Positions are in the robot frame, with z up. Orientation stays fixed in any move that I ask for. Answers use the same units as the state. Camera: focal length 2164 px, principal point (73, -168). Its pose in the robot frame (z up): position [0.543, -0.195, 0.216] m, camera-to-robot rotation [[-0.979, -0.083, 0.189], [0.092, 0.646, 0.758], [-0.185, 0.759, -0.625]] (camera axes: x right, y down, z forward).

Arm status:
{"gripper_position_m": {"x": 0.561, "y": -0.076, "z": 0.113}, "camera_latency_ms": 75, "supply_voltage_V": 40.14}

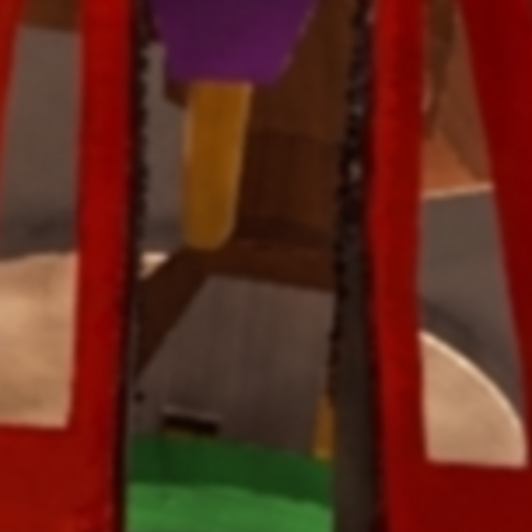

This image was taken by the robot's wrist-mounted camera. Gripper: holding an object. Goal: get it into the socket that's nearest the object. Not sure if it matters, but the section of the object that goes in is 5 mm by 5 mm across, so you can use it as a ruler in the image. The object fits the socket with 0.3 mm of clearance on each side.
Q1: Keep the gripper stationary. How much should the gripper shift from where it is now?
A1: {"x": 0.000, "y": 0.000, "z": 0.000}
